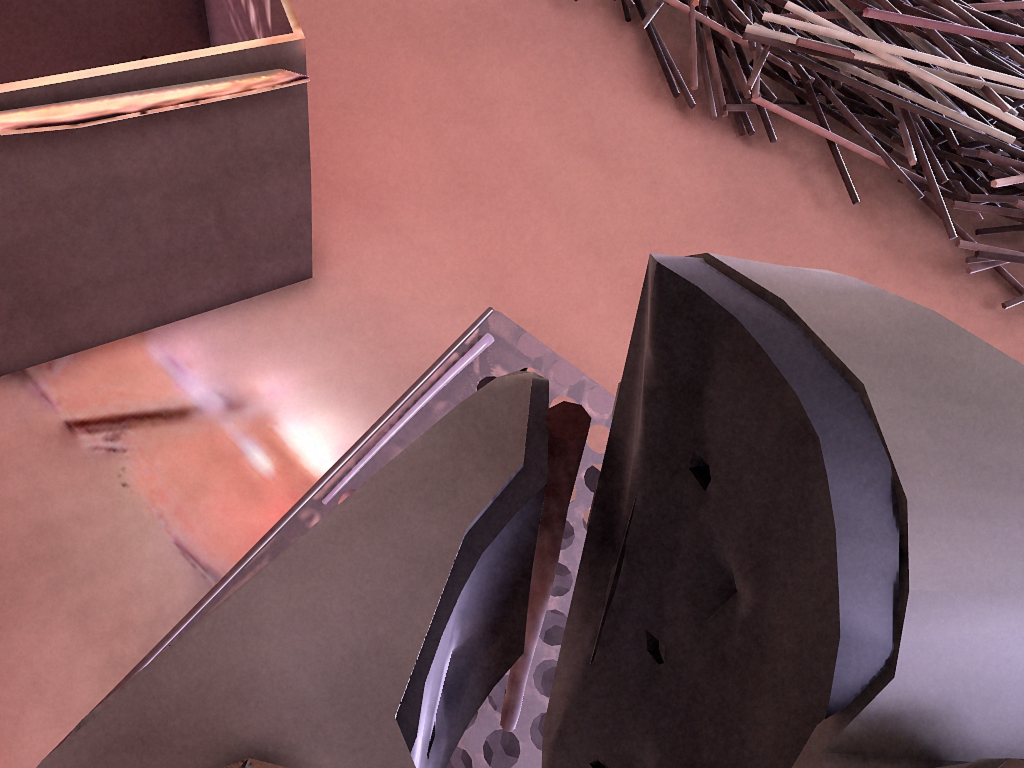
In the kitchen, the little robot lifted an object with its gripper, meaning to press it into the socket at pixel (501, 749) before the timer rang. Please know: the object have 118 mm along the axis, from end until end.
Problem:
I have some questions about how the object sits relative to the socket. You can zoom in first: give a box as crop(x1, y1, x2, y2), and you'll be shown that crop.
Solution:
crop(450, 648, 570, 768)
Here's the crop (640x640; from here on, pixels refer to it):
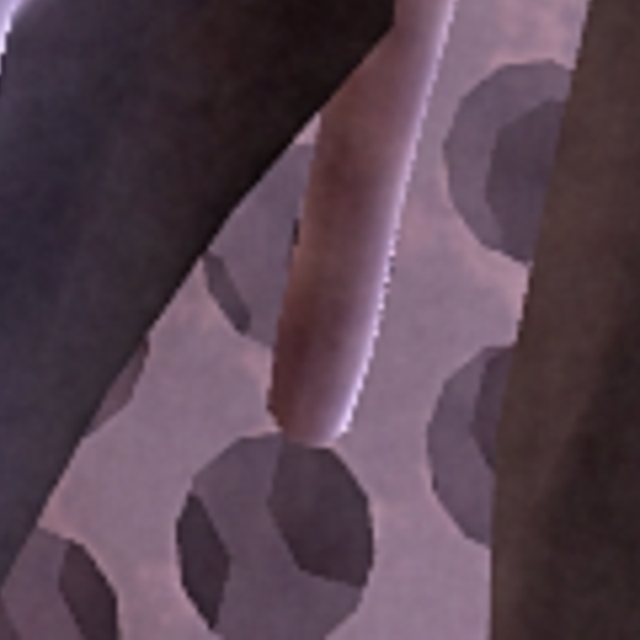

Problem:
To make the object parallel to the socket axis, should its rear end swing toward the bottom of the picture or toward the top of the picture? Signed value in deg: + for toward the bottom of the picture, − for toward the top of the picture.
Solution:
7

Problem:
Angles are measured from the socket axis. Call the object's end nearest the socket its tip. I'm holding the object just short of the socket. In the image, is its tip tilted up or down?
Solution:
Down

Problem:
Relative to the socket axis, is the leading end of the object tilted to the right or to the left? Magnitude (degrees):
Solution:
7° right

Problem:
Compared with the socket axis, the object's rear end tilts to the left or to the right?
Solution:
Left

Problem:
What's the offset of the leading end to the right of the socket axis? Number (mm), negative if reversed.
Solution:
-1

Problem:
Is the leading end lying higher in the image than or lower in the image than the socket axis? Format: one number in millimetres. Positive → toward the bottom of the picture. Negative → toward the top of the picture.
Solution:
-4

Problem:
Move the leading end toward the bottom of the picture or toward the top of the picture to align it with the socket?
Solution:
Down
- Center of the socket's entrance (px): (277, 542)
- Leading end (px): (311, 401)
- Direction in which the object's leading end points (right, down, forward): [-0.04, 0.55, 0.83]
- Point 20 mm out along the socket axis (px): (364, 522)

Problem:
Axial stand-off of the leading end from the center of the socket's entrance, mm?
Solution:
Hard to tell when looking along the axis: about 0 to 16 mm. A look from the side would help.
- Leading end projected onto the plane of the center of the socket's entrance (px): (264, 419)
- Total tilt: 10°
